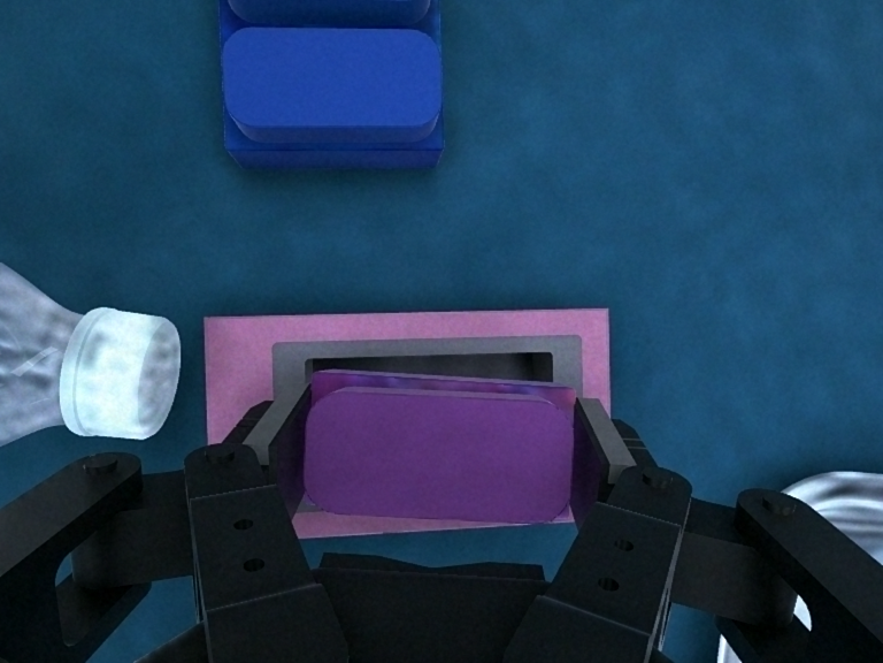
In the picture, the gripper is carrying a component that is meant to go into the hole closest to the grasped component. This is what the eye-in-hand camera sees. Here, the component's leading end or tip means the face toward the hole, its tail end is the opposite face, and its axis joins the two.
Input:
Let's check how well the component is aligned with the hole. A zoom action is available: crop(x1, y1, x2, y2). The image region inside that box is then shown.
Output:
crop(150, 123, 690, 663)
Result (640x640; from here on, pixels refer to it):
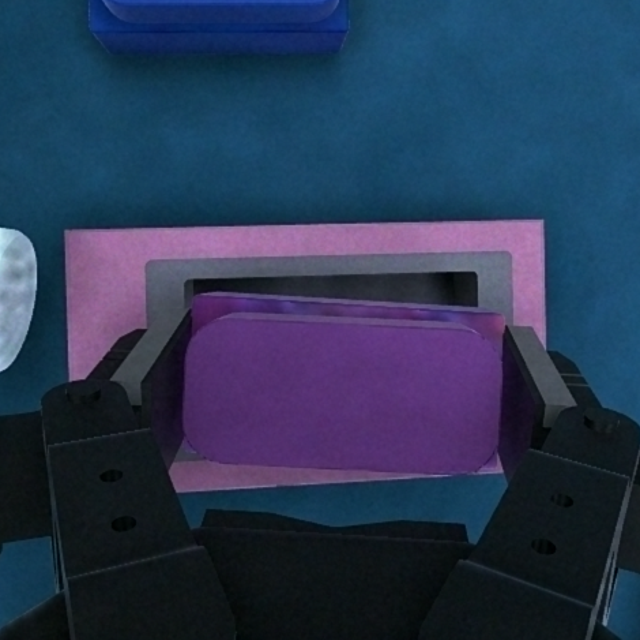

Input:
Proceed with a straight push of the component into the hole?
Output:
Not yet. Tilt the component's tail end 7 degrees right and 2 degrees down in the image, pivoting on its leading end. Twist it 5 degrees counterclockwise, as seen from its tail end. Shift the component 2.4 mm up in the image. Then guide it straight in.

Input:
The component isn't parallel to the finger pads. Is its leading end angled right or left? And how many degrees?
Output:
0 degrees

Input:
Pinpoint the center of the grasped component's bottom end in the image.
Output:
(346, 368)

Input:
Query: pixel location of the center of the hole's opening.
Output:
(335, 354)

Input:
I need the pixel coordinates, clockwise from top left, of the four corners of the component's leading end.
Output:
(213, 291), (487, 307), (480, 445), (204, 429)

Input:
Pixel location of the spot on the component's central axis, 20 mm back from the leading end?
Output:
(346, 382)

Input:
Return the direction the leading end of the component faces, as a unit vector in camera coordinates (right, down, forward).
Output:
[0.00, 0.02, 1.00]

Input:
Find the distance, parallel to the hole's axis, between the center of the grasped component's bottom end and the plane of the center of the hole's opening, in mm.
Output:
Hard to tell when looking along the axis: probably 0 to 12 mm. A side view would help.

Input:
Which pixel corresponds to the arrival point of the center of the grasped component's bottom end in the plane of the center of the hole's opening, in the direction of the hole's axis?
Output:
(344, 364)

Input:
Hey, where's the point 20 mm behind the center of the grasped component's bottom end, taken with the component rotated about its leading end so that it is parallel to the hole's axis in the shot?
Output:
(357, 386)
